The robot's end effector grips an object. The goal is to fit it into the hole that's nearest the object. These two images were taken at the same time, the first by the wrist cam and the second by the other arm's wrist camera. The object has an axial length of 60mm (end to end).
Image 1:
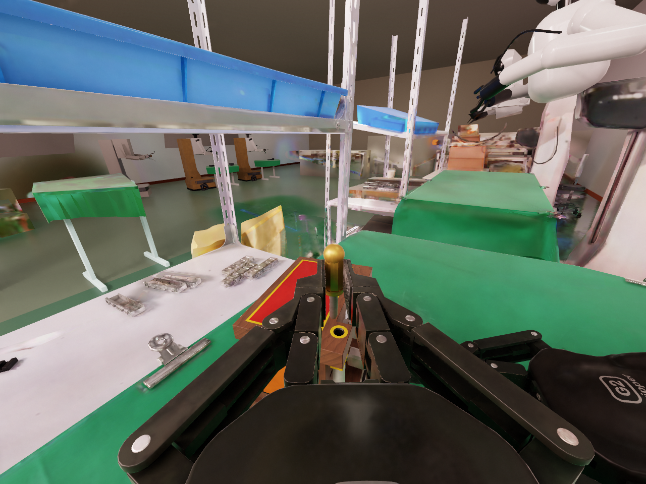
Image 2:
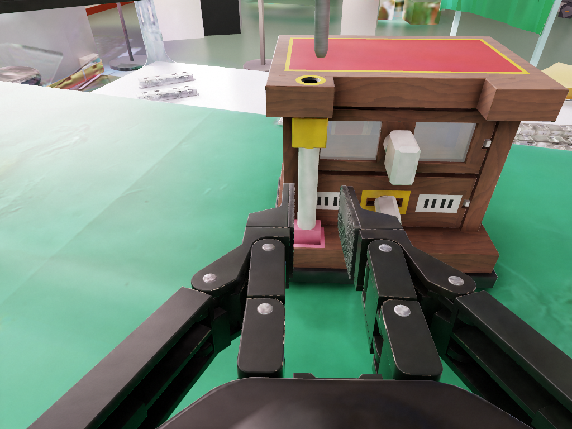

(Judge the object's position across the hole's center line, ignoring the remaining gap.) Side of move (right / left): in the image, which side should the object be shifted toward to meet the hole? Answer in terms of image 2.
Left
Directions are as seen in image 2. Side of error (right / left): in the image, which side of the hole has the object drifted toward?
Right
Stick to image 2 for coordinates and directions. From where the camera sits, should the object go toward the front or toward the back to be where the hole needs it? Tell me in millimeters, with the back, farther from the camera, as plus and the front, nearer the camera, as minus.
-5.7 mm
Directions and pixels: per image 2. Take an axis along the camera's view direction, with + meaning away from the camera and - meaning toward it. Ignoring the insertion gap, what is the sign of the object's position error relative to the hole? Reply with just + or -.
+
